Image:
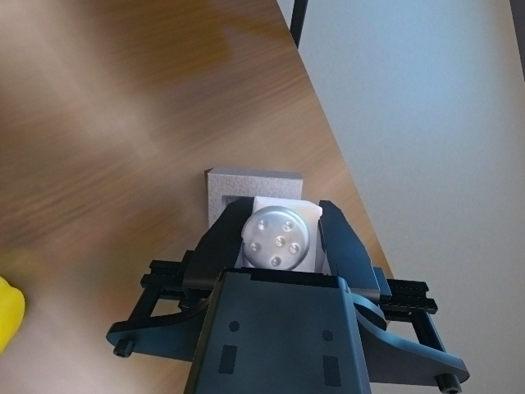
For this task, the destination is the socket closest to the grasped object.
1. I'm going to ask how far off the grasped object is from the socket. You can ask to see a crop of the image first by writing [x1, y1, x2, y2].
[150, 150, 370, 370]
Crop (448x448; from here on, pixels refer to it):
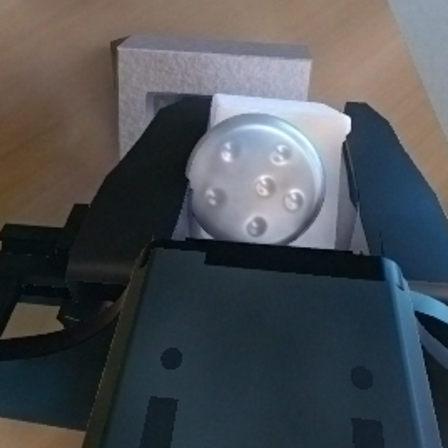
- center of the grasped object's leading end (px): (262, 153)
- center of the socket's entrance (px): (200, 147)
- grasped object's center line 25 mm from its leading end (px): (265, 164)
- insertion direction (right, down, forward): [0.05, -0.31, 0.95]
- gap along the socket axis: 8 mm
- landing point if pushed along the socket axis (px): (261, 143)
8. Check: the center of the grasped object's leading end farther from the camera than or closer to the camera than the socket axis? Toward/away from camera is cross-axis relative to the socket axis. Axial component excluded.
closer
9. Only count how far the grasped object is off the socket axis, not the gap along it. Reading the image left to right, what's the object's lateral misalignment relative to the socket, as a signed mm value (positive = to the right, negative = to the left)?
+20 mm
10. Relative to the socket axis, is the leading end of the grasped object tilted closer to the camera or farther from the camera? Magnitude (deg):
18° farther
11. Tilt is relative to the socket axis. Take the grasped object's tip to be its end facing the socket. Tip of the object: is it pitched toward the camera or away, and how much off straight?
Away, 18°
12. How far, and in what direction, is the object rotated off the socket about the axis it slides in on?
2 degrees clockwise
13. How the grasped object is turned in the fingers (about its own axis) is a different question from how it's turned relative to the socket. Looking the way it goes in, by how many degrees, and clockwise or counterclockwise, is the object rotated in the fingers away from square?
It's rotated 2° clockwise away from square.
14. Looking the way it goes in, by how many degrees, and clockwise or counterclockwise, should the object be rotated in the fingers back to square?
It should be rotated 2° counterclockwise back to square.
